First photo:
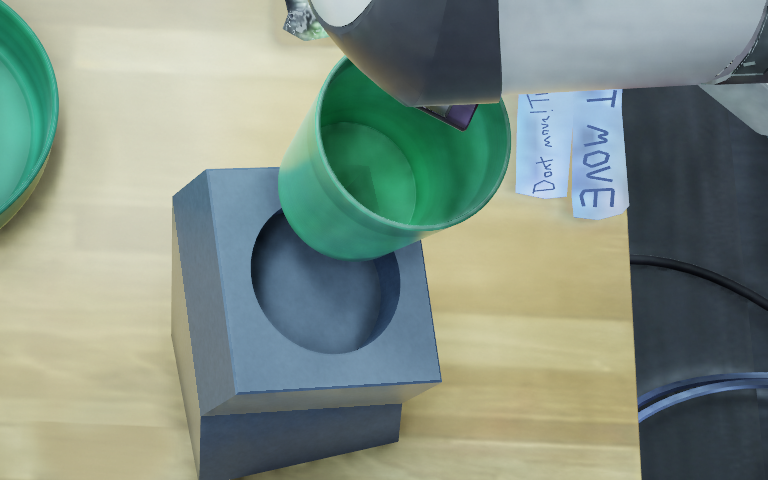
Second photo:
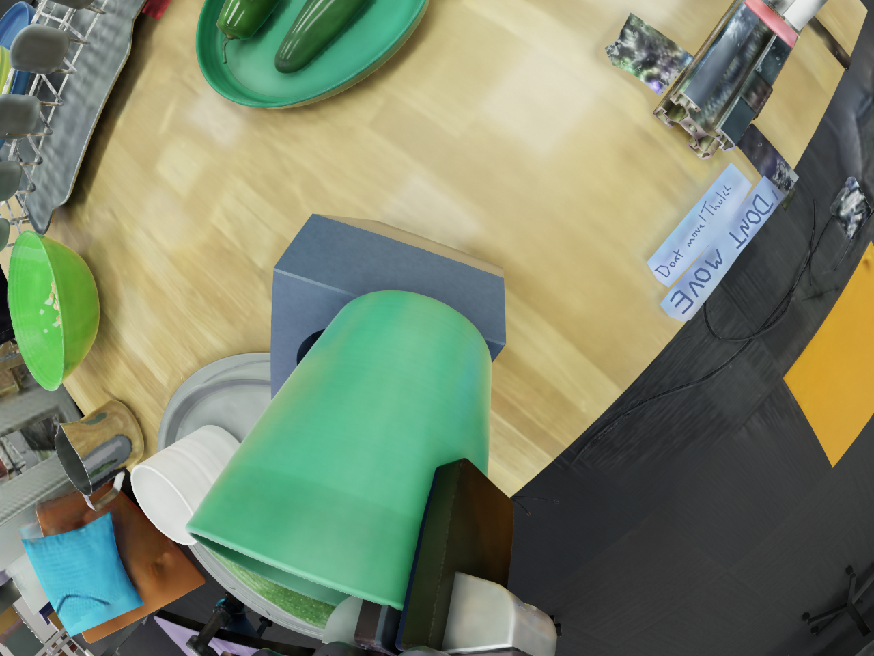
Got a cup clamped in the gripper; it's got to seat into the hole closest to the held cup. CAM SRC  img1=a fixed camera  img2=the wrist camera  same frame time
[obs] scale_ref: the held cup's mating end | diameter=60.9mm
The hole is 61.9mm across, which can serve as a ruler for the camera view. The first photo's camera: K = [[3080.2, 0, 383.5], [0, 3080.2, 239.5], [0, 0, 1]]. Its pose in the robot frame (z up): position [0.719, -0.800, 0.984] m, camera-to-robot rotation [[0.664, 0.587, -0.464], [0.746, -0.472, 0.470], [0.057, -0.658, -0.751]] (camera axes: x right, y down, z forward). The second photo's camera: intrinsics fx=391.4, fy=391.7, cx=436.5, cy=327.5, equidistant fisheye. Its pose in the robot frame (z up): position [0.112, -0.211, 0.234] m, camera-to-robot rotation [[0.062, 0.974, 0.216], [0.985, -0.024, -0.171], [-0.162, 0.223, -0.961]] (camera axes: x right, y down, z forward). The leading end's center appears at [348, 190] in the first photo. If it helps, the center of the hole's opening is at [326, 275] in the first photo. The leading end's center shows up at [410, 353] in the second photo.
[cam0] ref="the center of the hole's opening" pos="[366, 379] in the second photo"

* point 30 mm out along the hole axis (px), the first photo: [356, 255]
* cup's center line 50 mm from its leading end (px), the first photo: [386, 155]
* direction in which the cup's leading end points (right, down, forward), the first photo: [-0.29, 0.24, 0.93]
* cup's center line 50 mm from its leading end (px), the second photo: [364, 481]
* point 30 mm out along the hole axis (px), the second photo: [349, 441]
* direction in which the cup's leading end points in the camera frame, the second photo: [0.21, -0.67, 0.71]
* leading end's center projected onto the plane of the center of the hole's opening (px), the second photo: [413, 340]
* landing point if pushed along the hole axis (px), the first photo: [342, 195]
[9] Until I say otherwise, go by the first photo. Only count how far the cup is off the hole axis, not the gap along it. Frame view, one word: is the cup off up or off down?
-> up
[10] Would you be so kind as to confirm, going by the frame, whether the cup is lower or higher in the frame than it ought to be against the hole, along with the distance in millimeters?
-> Higher, 32.9 mm
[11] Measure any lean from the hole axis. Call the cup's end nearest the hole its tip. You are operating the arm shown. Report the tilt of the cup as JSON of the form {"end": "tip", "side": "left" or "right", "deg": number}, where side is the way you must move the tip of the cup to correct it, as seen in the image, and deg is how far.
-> {"end": "tip", "side": "left", "deg": 6}
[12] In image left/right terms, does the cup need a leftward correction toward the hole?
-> Yes
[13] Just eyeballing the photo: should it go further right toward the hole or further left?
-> It should go further left.
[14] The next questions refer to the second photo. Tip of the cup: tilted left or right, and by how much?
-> Right by 6°
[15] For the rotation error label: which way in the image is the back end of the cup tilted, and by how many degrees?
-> Left, 6°
